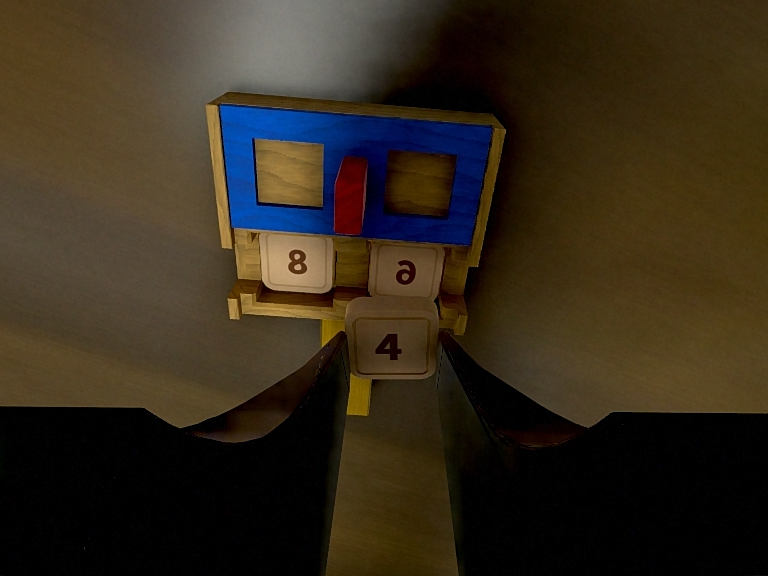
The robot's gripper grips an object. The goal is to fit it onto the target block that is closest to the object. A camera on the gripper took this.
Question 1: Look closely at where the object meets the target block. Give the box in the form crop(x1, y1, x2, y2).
crop(310, 220, 500, 410)
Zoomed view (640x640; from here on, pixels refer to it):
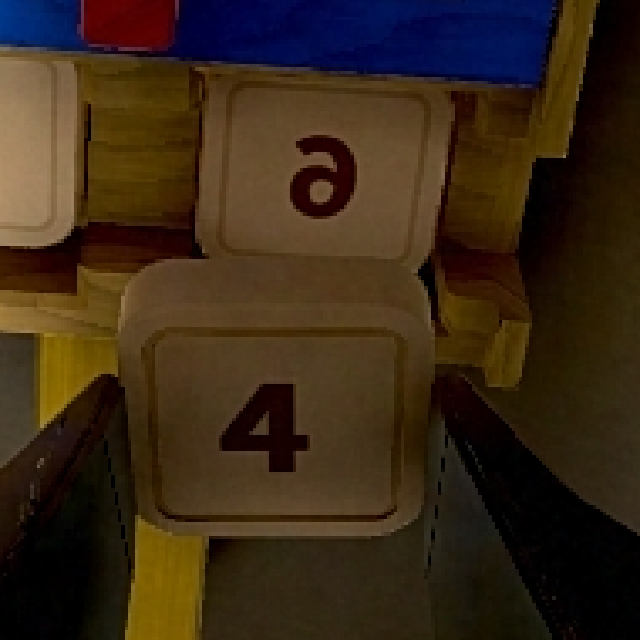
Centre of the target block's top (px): [321, 176]
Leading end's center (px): [276, 375]
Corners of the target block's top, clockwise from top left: [205, 55], [462, 73], [428, 287], [191, 271]
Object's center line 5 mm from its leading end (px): [276, 410]
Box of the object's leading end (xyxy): [118, 253, 431, 485]
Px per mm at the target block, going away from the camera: 7.6
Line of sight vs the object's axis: 39°
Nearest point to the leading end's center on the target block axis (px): [331, 373]
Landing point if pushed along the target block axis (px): [276, 178]
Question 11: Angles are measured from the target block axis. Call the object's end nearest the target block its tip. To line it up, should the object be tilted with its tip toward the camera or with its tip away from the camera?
Tilt it 3° with its tip away from the camera.
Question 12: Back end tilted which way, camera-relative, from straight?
Away from the camera.
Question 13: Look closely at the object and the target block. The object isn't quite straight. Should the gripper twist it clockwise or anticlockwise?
clockwise
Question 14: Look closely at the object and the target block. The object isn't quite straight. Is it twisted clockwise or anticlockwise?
anticlockwise
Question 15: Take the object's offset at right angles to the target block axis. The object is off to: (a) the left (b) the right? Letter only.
a
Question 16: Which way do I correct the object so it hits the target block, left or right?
right
